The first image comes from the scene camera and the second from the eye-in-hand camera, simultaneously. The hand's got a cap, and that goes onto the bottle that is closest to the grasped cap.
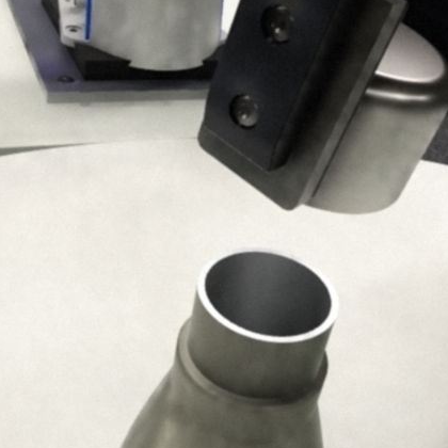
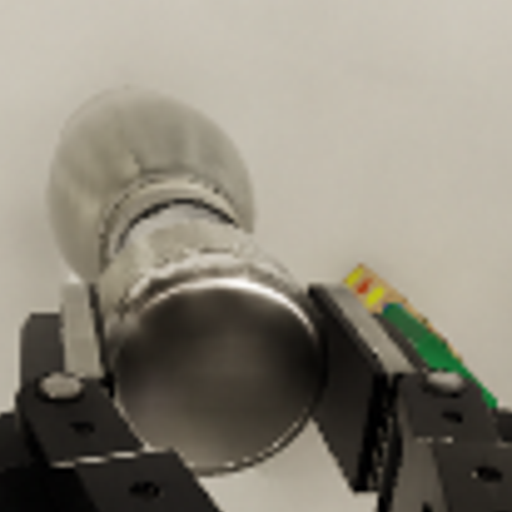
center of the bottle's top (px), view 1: (268,291)
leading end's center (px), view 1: (304,155)
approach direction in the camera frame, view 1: [-0.19, 0.79, 0.58]
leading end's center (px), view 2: (191,319)
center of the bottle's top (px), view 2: (182,269)
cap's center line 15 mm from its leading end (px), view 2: (206,353)
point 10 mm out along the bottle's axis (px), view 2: (187,279)
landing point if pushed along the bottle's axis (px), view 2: (172,275)
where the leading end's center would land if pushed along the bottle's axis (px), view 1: (268,298)

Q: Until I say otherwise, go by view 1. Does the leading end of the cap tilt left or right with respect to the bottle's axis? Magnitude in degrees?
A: 9° left

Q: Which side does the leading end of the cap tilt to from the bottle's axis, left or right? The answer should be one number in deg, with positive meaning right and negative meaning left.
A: -9

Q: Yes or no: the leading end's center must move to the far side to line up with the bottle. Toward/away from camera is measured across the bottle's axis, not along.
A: yes

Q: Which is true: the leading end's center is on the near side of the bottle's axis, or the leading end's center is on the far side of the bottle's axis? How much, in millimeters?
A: 3 mm to the near side

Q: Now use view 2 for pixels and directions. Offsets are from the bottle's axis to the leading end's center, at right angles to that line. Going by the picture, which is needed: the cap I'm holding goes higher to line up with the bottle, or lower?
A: higher
